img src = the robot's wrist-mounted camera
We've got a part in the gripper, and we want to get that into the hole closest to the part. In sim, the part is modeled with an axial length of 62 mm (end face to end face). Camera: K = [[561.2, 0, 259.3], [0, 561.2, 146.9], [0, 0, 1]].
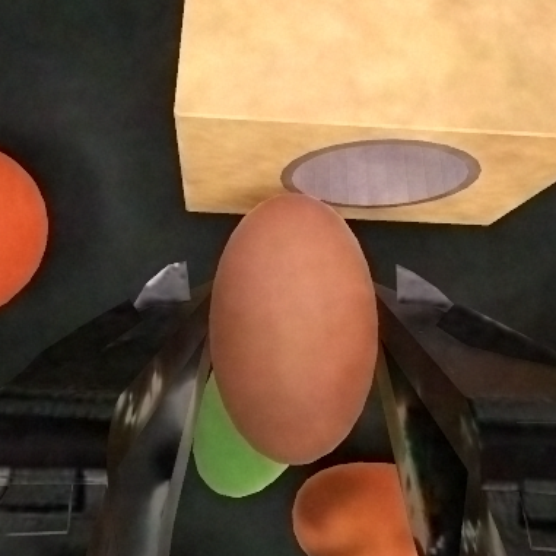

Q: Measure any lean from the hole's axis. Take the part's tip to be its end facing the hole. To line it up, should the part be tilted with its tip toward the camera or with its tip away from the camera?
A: Tilt it 7° with its tip away from the camera.
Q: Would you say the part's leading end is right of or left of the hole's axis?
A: left
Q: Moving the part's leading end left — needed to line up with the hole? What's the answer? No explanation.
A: no
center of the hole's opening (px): [377, 178]
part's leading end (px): [293, 193]
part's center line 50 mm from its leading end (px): [294, 406]
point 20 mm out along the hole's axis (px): [383, 256]
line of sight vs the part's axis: 77°
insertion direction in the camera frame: [0.02, -0.91, 0.42]
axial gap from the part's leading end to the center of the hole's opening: 3.8 mm
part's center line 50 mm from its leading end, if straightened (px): [293, 408]
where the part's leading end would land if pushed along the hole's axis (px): [293, 180]
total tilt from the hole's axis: 7°
